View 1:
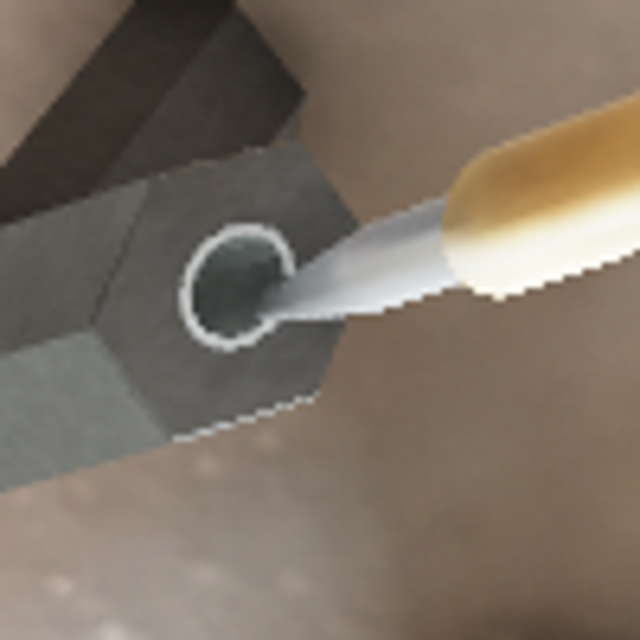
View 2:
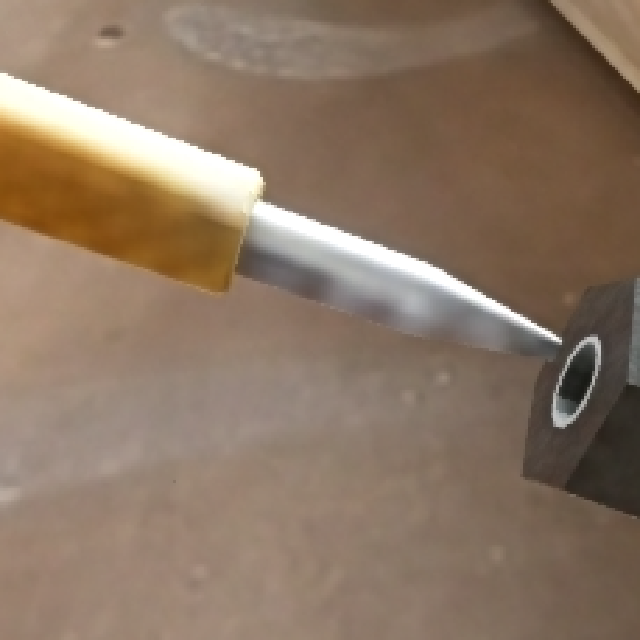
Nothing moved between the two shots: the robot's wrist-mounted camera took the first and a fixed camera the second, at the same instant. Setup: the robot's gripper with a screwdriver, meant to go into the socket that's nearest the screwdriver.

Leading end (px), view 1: [268, 305]
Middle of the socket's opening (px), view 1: [238, 285]
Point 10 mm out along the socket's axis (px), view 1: [317, 260]
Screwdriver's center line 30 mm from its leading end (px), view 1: [543, 206]
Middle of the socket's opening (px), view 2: [575, 381]
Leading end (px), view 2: [555, 349]
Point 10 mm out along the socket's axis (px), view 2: [465, 336]
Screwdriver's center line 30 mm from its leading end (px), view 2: [187, 215]
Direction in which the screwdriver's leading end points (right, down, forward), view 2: [0.91, 0.31, 0.27]
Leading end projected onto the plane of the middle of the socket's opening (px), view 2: [580, 360]
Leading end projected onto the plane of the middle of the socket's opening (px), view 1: [250, 311]

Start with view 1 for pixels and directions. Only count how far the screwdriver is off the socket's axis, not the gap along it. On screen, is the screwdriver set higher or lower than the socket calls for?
lower

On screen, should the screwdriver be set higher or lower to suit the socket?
higher

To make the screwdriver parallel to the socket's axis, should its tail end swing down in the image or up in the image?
Down

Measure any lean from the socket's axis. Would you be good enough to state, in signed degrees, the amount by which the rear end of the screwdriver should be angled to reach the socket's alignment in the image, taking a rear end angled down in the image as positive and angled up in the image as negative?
+1.7°

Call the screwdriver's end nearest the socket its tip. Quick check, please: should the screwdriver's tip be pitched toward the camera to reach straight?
No

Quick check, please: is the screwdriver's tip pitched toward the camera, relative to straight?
Yes

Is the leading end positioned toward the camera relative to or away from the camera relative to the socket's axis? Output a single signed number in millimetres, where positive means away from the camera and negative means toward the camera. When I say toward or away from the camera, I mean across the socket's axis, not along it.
+0.6
